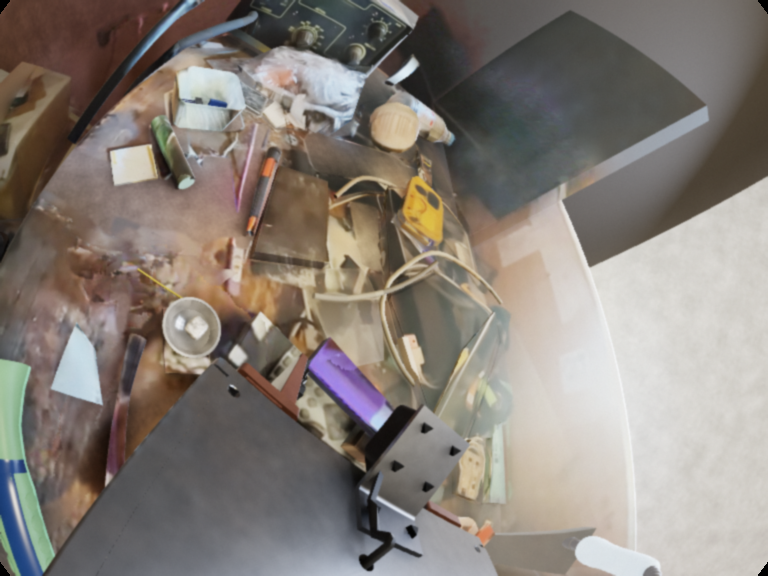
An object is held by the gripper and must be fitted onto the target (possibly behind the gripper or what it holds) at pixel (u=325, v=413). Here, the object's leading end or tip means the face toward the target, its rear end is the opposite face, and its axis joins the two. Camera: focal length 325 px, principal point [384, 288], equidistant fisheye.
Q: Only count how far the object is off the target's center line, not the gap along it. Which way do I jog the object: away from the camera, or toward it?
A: toward
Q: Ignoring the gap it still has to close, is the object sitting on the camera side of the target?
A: No
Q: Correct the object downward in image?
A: Yes
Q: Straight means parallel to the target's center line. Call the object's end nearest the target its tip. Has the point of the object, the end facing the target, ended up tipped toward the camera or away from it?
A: Away from it
